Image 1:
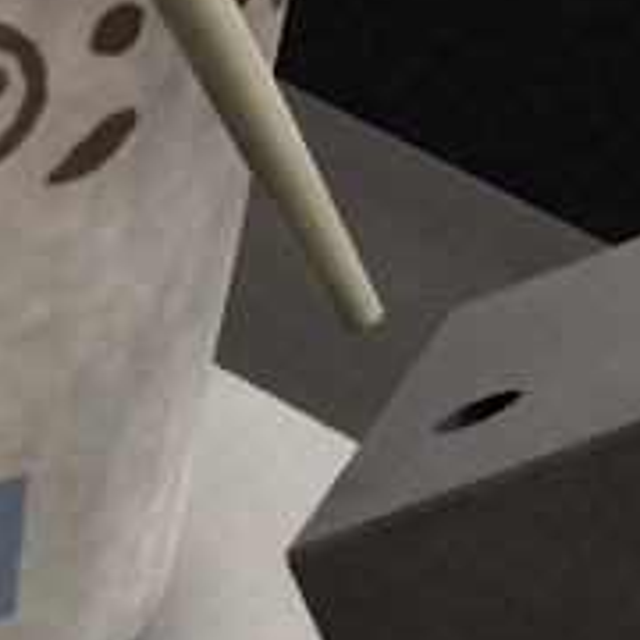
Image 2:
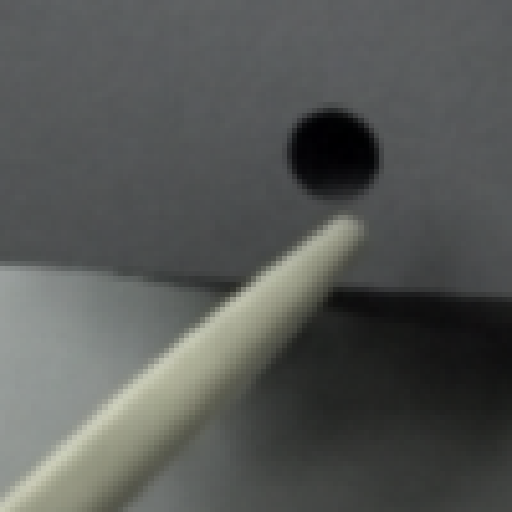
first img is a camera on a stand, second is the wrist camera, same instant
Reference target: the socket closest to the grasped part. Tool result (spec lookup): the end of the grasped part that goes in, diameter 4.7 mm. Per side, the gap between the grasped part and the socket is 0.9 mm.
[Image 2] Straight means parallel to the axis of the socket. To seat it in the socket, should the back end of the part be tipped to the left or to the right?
right
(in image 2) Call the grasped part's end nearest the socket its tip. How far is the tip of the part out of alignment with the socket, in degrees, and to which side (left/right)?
5 degrees, right
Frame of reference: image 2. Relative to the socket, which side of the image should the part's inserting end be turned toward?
Left
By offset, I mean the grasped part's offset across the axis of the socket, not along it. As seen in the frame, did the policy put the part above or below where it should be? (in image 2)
Below
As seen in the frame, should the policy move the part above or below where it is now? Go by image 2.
Above
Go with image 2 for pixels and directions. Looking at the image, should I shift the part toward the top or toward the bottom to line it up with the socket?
Shift it toward the top of the image.
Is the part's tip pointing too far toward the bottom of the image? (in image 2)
No
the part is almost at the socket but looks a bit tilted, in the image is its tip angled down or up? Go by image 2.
its tip is angled up.
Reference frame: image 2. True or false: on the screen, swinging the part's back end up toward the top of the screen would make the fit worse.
False
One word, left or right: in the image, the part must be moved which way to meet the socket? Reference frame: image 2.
left
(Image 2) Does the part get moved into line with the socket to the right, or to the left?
left
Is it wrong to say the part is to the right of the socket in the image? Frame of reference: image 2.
No
